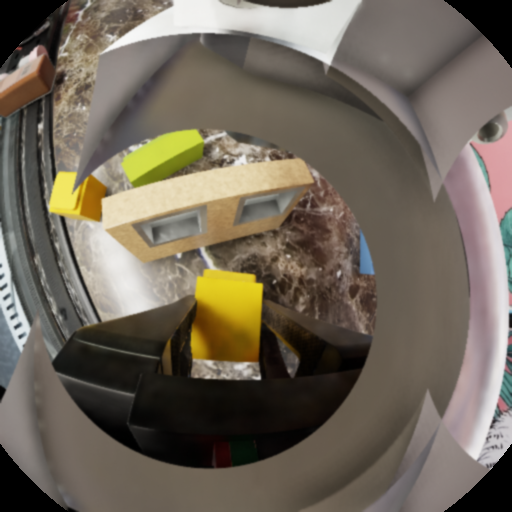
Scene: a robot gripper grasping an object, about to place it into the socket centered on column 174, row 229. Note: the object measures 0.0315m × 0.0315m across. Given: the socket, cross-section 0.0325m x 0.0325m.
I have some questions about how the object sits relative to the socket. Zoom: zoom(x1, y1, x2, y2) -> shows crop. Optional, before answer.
zoom(60, 150, 340, 430)
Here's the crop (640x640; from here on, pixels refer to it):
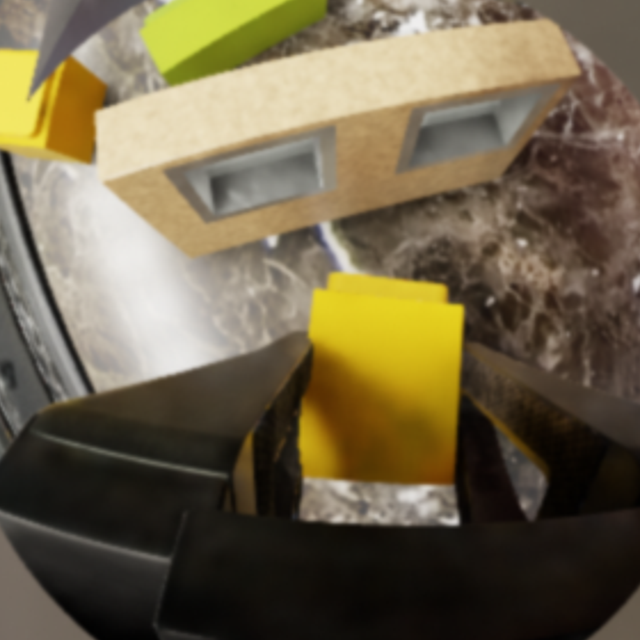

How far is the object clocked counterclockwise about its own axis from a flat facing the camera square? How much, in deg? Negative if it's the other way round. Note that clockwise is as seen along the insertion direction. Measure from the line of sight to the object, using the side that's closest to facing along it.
-5

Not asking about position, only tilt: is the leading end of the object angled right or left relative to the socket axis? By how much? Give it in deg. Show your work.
Leading end at (384, 290)
30 mm back along its center line: (374, 417)
If it were straight, that would be at (423, 410)
The difference has a component of 48.9 px left
At about 4.3 px/mm, that's 48.9 / 4.3 = 11.4 mm
Its back end leans asin(11.4 / 30) = 22° that way, so its leading end points right
So: 22 degrees right

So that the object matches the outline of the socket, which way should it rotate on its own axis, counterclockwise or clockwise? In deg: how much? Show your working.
Across its leading end, its midline runs from (329, 283) to (438, 296)
Matched to the socket, that would run from (329, 284) to (439, 296)
So it's rolled about 2° clockwise
So: 2 degrees counterclockwise

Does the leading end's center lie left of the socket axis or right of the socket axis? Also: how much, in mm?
22.5 mm right

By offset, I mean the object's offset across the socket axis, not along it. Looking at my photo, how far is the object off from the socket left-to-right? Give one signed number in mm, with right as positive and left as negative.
+22.5 mm
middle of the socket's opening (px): (260, 180)
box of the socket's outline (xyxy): [182, 136, 323, 216]
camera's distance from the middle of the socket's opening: 12.9 cm
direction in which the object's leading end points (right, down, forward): [0.06, -0.95, 0.32]
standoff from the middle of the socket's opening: 35.5 mm
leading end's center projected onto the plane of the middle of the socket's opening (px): (345, 157)
